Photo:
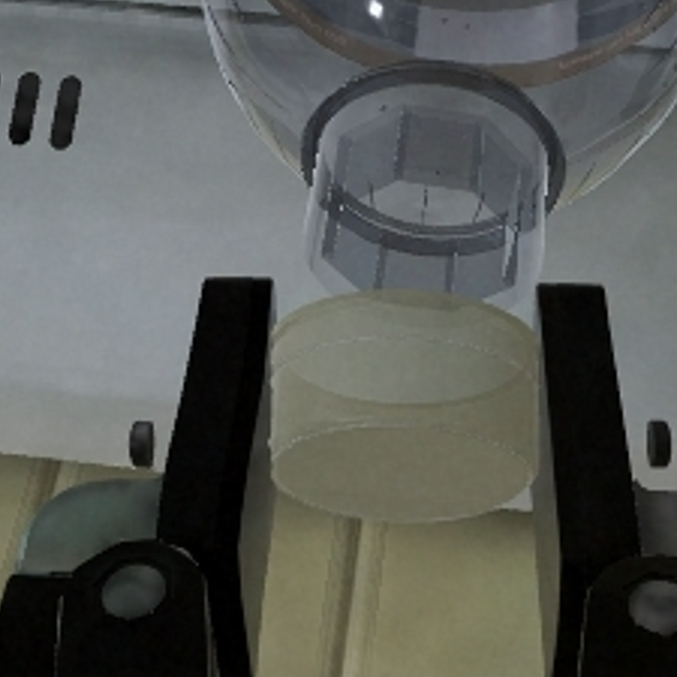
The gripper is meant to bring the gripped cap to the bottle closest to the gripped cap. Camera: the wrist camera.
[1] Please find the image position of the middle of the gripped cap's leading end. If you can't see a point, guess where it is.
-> (403, 353)
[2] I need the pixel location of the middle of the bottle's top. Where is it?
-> (422, 244)
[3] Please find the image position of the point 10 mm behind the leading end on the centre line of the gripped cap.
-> (401, 445)
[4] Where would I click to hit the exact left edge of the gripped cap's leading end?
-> (265, 347)
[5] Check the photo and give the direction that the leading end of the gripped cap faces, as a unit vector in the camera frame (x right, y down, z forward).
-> [0.04, -0.87, 0.50]
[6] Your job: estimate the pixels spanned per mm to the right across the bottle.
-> 9.8
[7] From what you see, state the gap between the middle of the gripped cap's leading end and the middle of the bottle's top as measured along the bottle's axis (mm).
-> 10.8 mm
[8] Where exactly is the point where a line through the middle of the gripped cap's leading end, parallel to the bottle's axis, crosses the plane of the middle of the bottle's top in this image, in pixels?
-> (413, 271)
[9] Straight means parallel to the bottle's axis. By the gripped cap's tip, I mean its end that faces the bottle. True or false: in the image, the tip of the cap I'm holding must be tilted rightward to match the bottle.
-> True
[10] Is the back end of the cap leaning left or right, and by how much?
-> Right, 5.0°
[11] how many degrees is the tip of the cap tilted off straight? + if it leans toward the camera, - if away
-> +11.5°
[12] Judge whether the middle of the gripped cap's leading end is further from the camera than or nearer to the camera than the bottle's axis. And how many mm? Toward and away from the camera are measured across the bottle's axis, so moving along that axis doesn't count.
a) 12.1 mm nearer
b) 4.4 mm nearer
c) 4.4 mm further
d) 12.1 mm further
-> c
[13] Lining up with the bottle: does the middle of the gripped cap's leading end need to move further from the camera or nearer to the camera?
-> Nearer
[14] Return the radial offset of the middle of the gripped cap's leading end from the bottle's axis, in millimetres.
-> 4.4 mm
